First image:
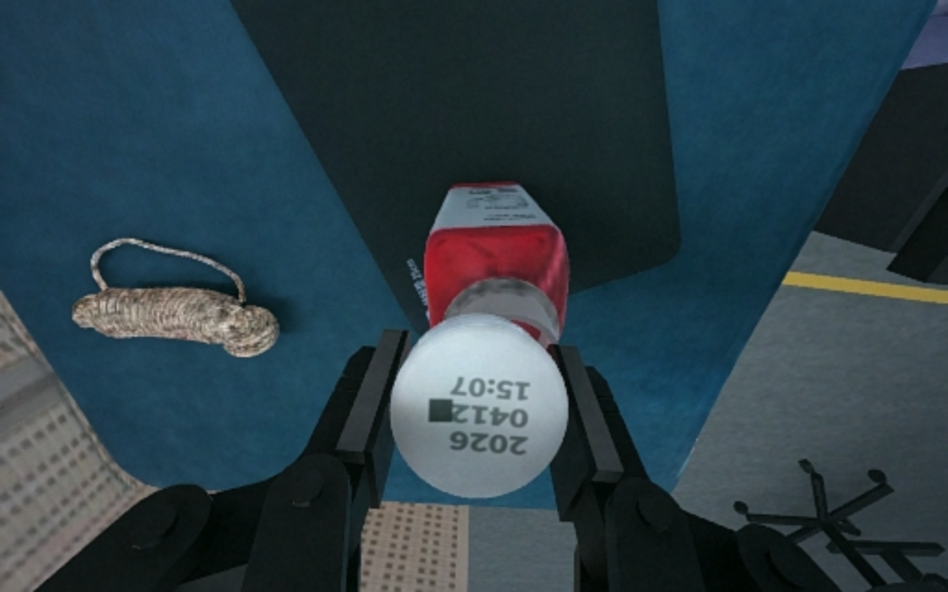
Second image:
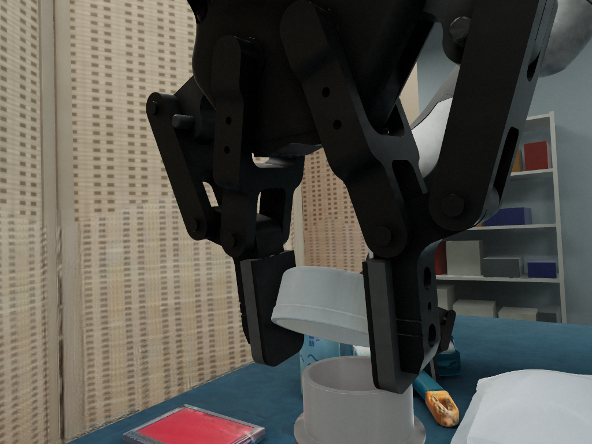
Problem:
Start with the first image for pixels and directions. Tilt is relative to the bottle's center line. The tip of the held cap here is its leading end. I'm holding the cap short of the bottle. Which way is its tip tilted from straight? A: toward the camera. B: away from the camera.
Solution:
B
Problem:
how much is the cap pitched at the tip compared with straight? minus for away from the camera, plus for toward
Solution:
-24°
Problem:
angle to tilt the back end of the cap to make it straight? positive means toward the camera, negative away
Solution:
-24°
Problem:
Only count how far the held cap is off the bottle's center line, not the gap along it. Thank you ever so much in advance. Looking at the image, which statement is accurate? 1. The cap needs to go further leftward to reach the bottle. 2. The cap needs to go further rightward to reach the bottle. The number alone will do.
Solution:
2
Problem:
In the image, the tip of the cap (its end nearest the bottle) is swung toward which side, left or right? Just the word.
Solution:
left
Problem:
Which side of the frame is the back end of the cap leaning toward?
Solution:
Right
